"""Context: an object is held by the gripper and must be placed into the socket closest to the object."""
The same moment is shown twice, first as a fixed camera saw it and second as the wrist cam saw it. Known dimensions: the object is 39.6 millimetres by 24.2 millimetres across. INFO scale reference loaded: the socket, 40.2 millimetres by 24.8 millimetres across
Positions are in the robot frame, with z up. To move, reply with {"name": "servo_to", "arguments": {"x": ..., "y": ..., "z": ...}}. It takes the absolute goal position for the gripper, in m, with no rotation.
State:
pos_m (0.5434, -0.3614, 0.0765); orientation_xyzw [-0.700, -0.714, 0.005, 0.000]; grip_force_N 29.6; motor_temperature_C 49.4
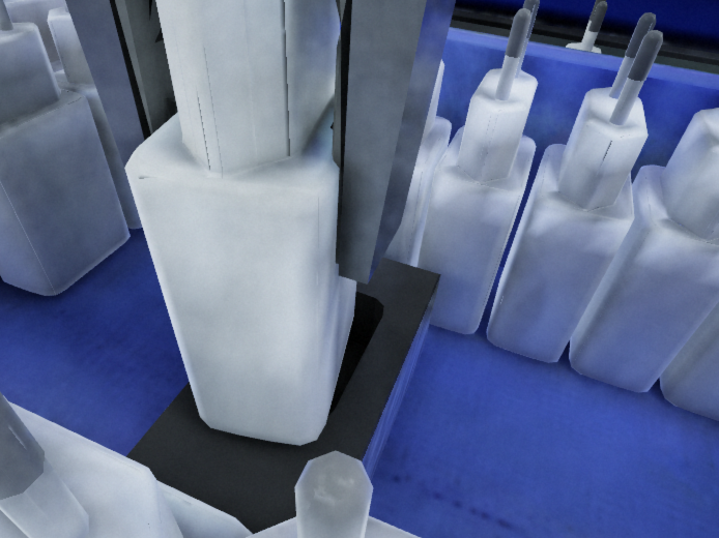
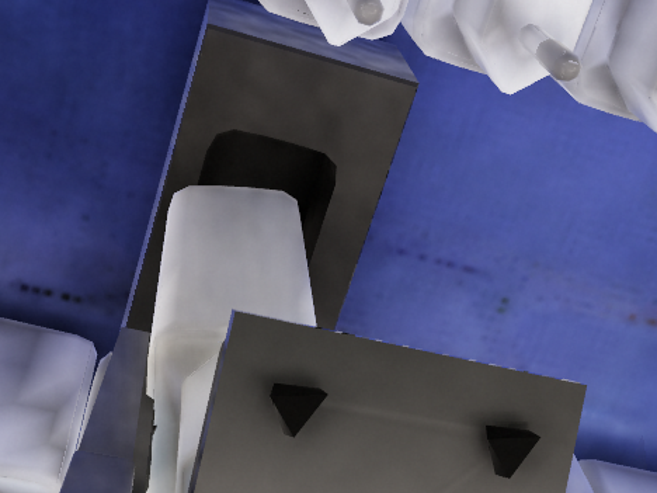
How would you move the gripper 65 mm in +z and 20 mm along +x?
{"name": "servo_to", "arguments": {"x": 0.5634, "y": -0.3614, "z": 0.1415}}
